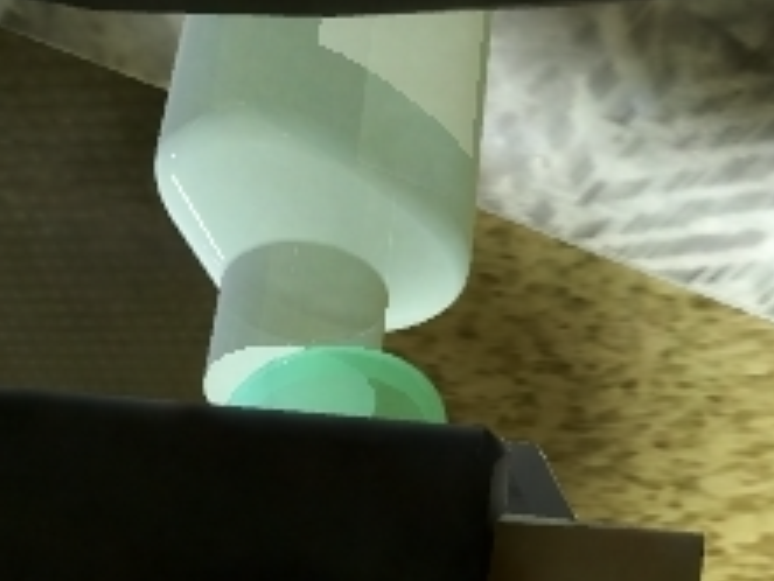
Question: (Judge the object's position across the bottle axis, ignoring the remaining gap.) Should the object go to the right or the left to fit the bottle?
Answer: It should go to the left.
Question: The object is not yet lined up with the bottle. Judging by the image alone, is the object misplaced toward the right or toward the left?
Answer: Toward the right
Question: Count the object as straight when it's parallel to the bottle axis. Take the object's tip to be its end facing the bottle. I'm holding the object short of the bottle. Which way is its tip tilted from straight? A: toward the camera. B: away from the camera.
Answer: B
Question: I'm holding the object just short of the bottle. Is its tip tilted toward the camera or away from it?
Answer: Away from the camera.
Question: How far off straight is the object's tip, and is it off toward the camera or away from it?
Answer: 16°, away from the camera
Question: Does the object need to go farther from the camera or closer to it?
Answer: Farther from the camera, by 3.1 mm.
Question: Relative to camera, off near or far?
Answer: Near
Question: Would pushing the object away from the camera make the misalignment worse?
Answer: No
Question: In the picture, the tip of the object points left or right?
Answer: left
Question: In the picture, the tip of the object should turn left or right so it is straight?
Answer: right
